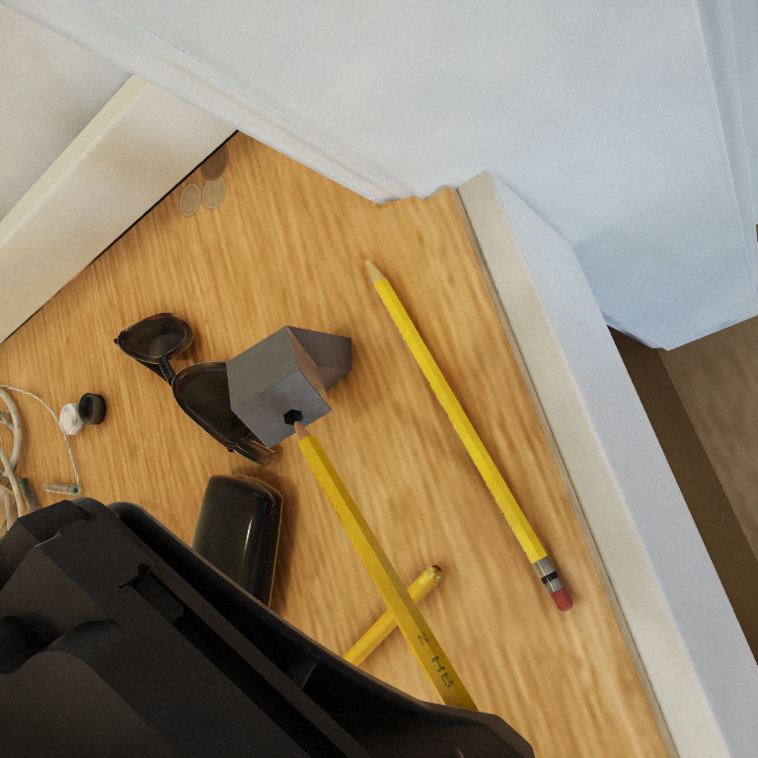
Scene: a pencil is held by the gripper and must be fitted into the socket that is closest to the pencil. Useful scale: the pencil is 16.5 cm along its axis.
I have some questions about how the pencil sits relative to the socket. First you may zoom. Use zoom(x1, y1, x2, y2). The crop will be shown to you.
zoom(250, 390, 350, 490)
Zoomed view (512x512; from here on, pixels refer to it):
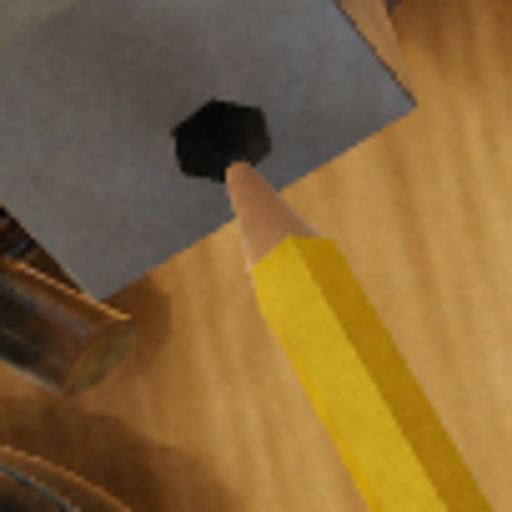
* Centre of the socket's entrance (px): (222, 141)
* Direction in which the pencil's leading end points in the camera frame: [-0.44, -0.54, 0.71]
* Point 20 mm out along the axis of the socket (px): (261, 302)
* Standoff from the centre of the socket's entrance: 2 mm
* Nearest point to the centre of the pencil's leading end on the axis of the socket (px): (226, 158)

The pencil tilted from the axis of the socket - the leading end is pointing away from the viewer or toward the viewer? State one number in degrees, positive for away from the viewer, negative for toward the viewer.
-4

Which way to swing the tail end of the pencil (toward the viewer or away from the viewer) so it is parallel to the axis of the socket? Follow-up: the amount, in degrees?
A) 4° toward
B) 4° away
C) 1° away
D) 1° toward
A

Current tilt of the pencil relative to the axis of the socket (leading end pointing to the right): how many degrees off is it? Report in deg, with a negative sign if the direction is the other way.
-11

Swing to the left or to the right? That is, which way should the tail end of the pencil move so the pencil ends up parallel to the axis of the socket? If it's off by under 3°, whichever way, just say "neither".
Left
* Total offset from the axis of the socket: 0 mm
